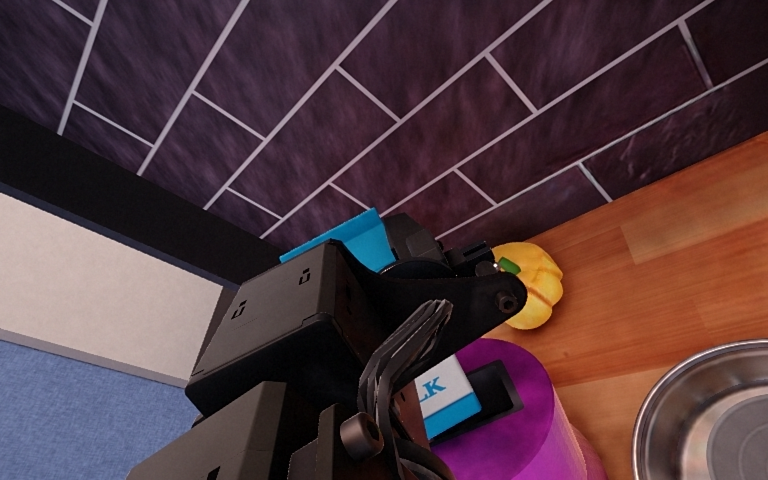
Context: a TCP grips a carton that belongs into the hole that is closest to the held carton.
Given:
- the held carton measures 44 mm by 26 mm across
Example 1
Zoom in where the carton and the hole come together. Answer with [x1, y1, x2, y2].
[290, 110, 660, 480]
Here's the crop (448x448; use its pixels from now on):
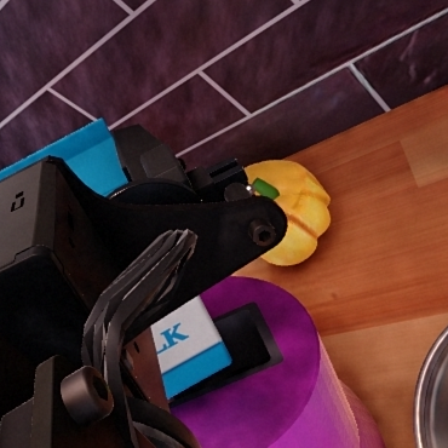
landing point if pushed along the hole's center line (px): x=175, y=382
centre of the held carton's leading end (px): x=169, y=373
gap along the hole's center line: 5 mm
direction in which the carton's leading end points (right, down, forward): [0.46, 0.87, 0.18]
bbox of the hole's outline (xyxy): [146, 308, 272, 408]

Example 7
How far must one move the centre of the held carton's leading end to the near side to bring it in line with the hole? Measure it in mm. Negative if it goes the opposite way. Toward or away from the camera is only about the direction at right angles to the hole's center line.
-3

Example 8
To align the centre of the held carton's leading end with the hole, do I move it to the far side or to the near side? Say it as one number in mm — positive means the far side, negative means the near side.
3

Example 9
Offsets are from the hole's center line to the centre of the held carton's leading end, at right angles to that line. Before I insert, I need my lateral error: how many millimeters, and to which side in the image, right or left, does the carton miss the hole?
14 mm, left

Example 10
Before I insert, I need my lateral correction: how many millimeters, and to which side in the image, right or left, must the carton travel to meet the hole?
14 mm, right

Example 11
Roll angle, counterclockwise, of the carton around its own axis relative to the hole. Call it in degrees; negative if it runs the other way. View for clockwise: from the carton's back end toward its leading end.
9.4

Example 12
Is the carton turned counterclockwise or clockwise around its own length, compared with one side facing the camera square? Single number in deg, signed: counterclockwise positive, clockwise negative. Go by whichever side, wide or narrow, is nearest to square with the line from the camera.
-4.5
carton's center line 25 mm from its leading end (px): x=138, y=317

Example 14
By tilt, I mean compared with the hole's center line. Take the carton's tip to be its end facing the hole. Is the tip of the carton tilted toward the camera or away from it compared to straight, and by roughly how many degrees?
Toward the camera, 10.5°

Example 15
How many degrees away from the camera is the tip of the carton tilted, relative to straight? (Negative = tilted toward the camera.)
-10.5°
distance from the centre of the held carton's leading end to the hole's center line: 15 mm
